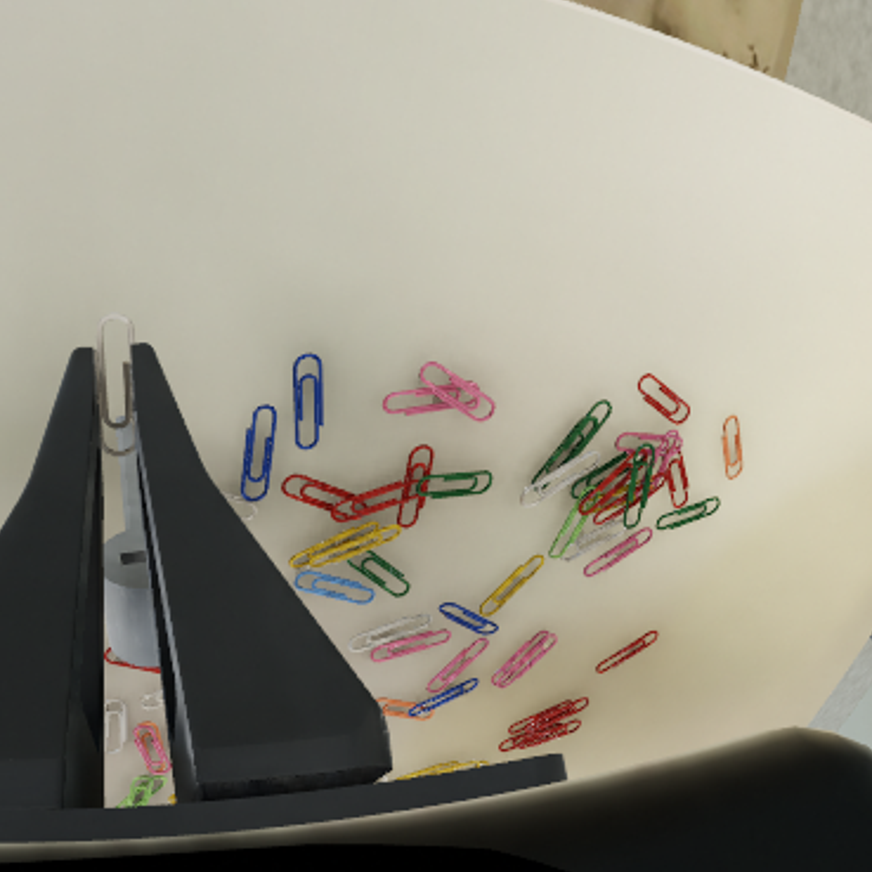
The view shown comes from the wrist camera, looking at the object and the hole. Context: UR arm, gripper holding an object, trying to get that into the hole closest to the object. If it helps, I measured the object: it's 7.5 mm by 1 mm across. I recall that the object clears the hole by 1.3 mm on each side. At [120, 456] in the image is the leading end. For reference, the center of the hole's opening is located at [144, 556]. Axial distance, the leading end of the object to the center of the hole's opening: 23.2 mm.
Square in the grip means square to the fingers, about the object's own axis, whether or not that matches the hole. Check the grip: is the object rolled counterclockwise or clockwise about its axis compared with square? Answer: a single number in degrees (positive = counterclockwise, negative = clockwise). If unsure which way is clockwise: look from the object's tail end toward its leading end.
-1
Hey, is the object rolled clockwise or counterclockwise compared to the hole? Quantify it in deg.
Clockwise, 4°
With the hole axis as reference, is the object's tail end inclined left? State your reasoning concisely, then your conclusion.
Leading end at [120, 456]
20 mm back along its center line: [113, 353]
If it were straight, that would be at [106, 355]
The difference has a component of 6.5 px right
At about 6.05 px/mm, that's 6.5 / 6.05 = 1.1 mm
Its tail end leans asin(1.1 / 20) = 3° that way, so its leading end points left
Answer: No
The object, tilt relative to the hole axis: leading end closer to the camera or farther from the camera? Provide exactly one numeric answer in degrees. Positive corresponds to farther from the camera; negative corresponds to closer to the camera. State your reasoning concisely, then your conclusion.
Leading end at [120, 456]
20 mm back along its center line: [113, 353]
If it were straight, that would be at [106, 355]
The difference has a component of 0.4 px farther from the camera
At about 2.65 px/mm, that's 0.4 / 2.65 = 0.2 mm
Its tail end leans asin(0.2 / 20) = 1° that way, so its leading end points closer to the camera
Answer: -1
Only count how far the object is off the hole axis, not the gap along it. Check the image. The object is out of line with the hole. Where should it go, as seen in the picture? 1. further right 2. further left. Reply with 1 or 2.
1
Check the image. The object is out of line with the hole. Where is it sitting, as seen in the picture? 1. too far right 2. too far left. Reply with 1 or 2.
2
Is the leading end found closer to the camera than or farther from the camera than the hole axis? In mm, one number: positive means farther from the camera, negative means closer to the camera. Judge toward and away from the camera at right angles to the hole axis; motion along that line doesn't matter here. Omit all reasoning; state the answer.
-0.1
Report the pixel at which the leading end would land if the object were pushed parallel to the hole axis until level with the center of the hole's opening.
[133, 557]
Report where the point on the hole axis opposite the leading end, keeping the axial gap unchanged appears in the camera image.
[131, 454]
